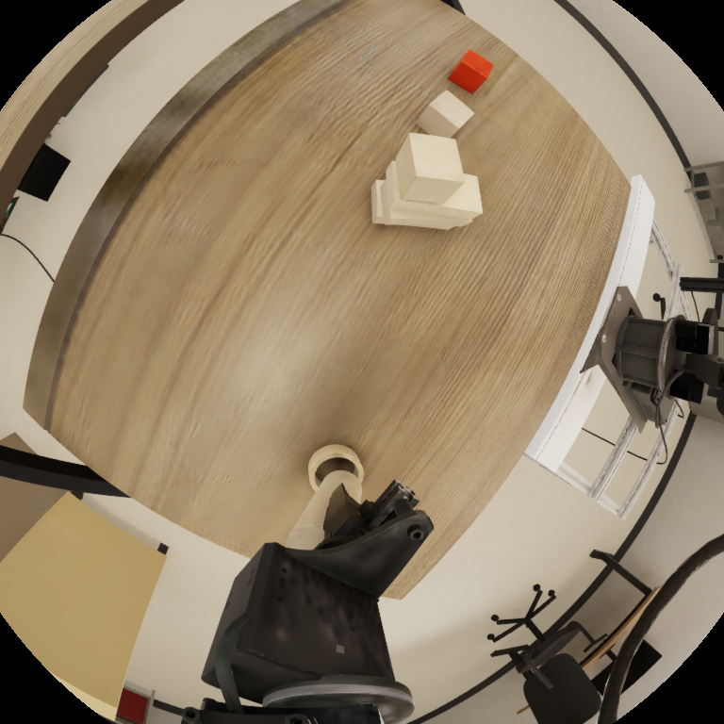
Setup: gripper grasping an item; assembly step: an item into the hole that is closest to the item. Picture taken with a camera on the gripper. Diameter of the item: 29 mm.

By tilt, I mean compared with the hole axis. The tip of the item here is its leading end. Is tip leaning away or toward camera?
away
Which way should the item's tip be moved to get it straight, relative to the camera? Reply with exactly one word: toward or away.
toward
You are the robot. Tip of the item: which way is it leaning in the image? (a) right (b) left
a
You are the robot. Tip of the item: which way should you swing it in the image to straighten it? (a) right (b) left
b
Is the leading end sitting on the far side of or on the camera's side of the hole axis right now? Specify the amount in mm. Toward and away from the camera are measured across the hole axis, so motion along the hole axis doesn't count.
far side, 4.2 mm
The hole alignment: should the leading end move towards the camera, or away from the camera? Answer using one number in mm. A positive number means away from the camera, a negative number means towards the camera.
-4.2
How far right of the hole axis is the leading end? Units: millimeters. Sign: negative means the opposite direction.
1.0
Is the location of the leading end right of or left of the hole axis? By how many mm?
right, 1.0 mm
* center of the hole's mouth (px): x=336, y=476
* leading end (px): x=341, y=489
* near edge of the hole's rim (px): x=331, y=458
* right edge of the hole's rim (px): x=358, y=471
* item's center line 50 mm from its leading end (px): x=330, y=517
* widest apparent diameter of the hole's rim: 44 px
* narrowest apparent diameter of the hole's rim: 36 px
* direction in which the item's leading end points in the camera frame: [0.06, 0.08, 1.00]
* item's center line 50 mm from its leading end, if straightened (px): x=355, y=534
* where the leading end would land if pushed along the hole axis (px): x=339, y=480
